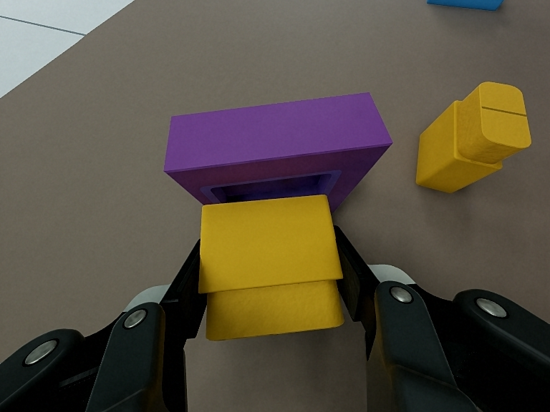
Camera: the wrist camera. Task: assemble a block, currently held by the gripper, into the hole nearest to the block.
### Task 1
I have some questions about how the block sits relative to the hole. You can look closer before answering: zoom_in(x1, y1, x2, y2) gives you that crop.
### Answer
zoom_in(100, 110, 400, 410)
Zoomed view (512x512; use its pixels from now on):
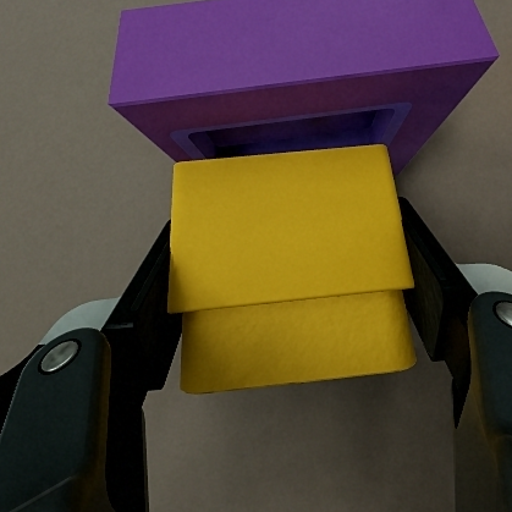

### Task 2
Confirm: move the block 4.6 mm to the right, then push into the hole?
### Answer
Not yet. Twist the block 2.3 degrees anticlockwise, as seen from its rear end. Then make that move, and slide it straight in.

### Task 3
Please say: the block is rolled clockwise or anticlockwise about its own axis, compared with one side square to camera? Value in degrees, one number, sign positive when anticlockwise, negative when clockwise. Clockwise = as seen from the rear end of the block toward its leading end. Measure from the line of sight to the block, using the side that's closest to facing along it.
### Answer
1.1

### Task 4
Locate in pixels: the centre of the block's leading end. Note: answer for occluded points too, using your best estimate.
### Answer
(283, 170)

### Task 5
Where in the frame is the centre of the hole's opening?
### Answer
(294, 143)

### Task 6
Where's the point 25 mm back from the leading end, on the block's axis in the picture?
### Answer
(290, 248)

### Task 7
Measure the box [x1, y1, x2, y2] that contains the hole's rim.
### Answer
[184, 107, 397, 170]

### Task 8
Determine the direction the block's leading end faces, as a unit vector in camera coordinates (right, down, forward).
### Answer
[-0.10, -0.93, 0.36]

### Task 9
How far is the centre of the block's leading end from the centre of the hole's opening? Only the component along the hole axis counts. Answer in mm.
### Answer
9.5 mm

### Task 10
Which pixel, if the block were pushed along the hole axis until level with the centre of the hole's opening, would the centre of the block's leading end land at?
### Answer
(280, 144)

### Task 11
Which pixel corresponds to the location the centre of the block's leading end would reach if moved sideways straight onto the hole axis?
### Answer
(297, 169)
